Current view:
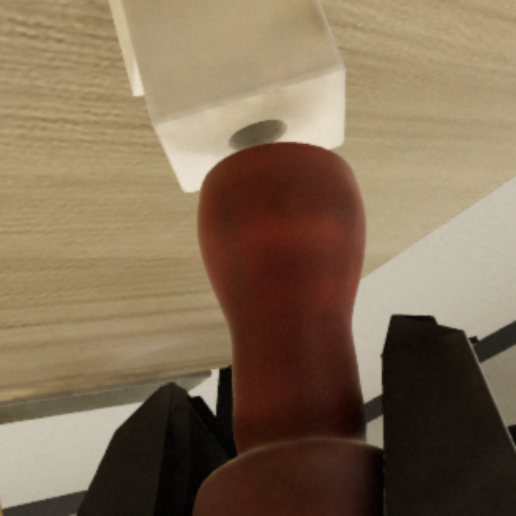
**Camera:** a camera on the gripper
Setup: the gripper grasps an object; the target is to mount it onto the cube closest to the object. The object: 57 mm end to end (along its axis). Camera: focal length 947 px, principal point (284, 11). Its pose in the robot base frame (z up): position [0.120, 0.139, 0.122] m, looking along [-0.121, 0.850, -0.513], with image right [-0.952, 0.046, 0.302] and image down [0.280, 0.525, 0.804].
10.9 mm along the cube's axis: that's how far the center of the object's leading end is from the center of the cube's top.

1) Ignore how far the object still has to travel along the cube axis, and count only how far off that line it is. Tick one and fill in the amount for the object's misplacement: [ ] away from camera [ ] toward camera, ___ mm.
Toward camera, 5.5 mm
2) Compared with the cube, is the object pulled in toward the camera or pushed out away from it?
Pulled in
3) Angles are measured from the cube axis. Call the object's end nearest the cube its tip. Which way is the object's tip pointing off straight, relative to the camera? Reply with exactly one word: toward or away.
away
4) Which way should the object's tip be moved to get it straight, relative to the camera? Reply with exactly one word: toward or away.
toward
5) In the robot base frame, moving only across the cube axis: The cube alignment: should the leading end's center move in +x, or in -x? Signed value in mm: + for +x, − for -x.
+0.2
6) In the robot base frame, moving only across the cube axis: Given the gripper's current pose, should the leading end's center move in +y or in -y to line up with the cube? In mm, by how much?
+y, 5.5 mm
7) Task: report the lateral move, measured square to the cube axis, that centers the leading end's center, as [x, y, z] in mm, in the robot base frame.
[0.2, 5.5, 0.0]
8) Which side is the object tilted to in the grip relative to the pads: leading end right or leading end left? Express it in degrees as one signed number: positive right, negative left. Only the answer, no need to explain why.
+2
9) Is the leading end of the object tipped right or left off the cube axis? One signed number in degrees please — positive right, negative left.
+11
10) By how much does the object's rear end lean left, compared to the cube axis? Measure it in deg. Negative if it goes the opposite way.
+11
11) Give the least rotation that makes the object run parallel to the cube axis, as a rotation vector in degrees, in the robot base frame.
[-12, -12, 0]
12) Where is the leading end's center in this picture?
(278, 185)
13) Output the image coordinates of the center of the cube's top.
(258, 138)
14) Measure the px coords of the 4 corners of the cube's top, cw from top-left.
(153, 128), (348, 69), (346, 146), (180, 198)
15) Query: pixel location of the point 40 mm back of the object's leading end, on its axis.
(303, 460)
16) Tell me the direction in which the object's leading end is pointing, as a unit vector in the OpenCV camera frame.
[-0.08, -0.72, 0.69]
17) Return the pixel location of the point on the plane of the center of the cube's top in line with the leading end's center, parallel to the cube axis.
(257, 123)
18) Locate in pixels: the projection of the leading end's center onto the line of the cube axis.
(278, 198)
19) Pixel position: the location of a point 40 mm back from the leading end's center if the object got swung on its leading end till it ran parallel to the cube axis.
(369, 460)
